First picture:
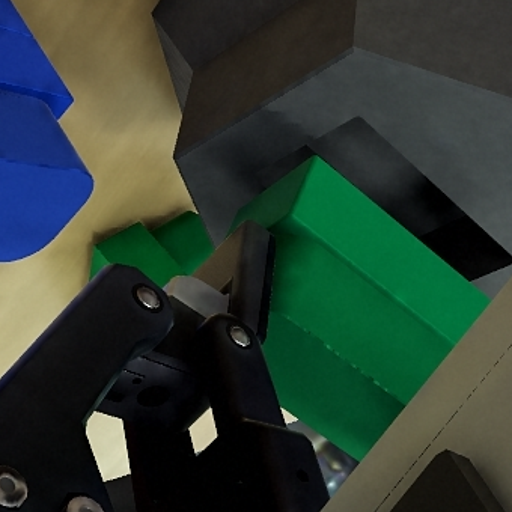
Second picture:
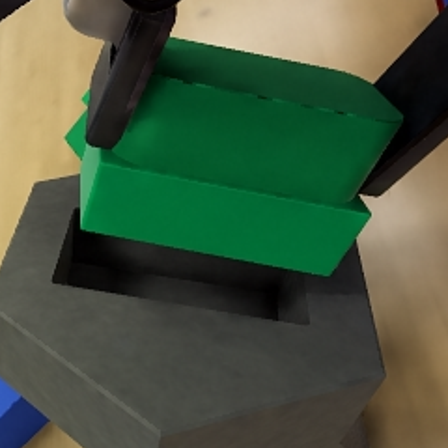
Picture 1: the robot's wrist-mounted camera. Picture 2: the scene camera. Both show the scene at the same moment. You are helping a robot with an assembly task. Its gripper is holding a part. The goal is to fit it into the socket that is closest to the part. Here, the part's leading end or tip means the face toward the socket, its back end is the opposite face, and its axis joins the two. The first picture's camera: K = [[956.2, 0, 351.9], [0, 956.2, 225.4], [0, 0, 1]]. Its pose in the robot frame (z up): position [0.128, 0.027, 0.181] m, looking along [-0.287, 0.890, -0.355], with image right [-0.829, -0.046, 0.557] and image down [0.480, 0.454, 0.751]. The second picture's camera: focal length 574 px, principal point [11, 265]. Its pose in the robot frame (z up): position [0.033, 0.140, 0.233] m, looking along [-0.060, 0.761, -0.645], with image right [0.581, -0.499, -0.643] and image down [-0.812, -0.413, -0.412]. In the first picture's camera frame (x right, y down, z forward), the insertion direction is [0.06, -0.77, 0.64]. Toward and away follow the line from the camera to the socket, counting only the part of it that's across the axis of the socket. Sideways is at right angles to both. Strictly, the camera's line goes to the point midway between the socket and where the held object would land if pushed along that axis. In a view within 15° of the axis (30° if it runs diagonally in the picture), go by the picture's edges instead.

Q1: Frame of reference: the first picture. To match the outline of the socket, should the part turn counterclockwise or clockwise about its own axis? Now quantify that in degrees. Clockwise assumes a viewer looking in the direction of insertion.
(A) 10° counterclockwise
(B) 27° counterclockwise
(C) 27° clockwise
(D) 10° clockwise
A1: D

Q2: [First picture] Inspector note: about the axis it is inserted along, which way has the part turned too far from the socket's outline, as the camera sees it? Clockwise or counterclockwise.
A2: counterclockwise

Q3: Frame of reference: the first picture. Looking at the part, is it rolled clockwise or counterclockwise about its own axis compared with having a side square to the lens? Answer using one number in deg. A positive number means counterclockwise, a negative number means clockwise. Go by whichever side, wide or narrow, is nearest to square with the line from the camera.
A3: -30

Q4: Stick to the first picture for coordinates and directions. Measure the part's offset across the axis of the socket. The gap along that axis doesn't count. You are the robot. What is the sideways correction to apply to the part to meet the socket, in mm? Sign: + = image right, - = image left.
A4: +3.7 mm

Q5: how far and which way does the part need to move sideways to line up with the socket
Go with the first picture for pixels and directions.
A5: 3.7 mm right

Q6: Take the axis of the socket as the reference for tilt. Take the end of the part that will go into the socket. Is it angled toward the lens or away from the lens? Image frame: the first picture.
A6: Away from the lens

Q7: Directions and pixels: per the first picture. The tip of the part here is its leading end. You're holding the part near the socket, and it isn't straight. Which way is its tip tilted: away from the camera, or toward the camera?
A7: away

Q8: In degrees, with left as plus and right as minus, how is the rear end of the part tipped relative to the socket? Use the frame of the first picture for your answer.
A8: +12°
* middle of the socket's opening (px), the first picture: [390, 220]
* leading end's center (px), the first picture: [373, 262]
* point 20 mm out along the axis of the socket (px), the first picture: [387, 285]
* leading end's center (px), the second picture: [196, 217]
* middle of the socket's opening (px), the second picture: [178, 259]
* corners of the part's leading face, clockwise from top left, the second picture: [80, 165], [295, 206], [331, 277], [79, 230]
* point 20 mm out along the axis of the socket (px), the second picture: [191, 203]
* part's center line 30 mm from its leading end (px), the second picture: [244, 113]
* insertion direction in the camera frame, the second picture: [0.04, 0.72, 0.70]
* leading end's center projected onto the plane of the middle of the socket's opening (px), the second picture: [187, 254]
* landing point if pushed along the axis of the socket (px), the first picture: [375, 219]

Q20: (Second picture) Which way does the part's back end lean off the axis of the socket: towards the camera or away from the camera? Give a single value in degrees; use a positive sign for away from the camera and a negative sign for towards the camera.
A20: 7

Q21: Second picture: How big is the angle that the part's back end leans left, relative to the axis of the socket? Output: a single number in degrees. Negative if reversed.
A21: -10

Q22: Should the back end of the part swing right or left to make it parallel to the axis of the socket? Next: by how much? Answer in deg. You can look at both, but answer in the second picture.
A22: left, 10°
